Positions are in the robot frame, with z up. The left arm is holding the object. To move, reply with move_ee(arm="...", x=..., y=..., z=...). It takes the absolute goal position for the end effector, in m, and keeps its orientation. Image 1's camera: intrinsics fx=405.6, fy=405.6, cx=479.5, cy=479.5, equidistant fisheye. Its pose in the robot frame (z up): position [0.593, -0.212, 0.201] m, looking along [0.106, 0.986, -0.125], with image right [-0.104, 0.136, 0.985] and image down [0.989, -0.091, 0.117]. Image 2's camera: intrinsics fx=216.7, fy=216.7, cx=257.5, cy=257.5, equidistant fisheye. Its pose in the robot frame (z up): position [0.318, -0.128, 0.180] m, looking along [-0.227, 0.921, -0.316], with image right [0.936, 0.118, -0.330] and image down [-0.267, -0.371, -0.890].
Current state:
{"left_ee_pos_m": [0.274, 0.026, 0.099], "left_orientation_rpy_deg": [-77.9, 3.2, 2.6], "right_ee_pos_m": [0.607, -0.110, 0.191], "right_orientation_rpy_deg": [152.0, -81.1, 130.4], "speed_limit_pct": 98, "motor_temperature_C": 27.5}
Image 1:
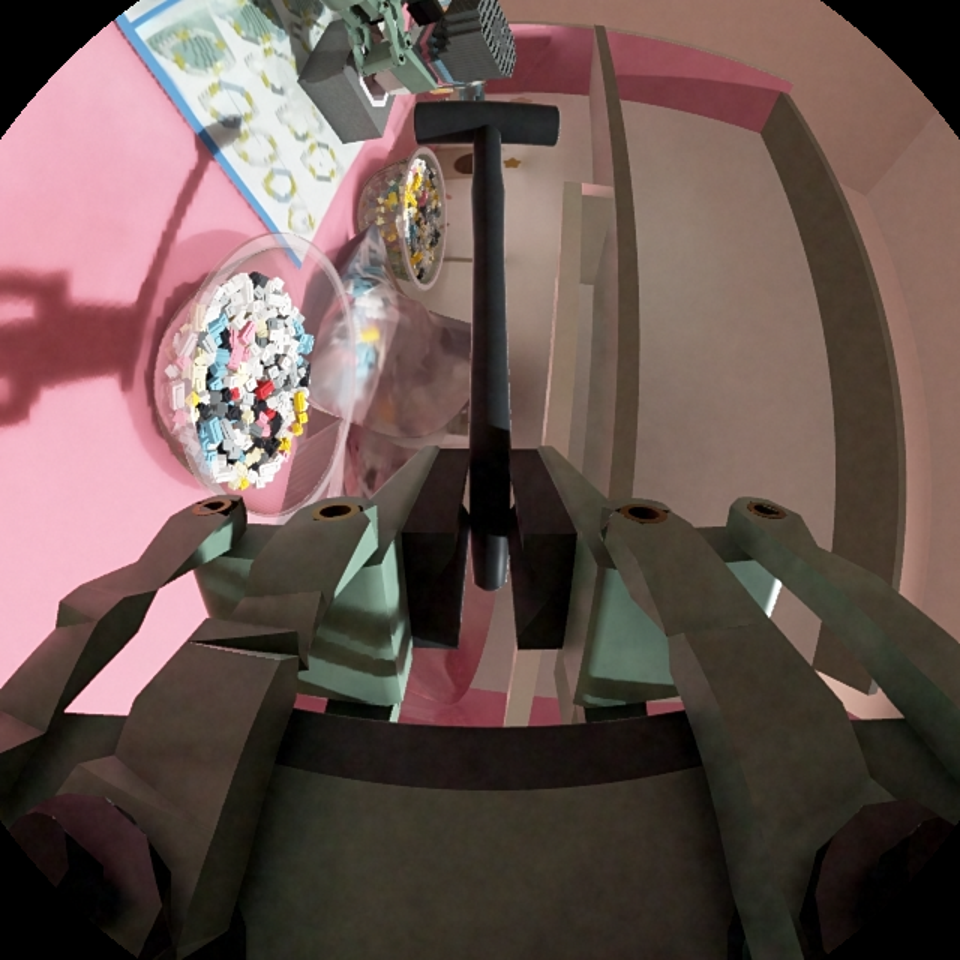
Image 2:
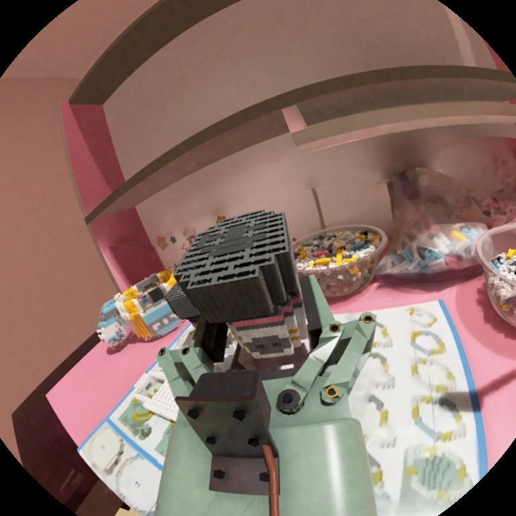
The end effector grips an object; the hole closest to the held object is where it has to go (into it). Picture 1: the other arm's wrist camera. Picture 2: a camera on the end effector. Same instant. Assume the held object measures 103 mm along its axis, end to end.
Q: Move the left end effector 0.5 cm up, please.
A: move_ee(arm="left", x=0.274, y=0.026, z=0.104)
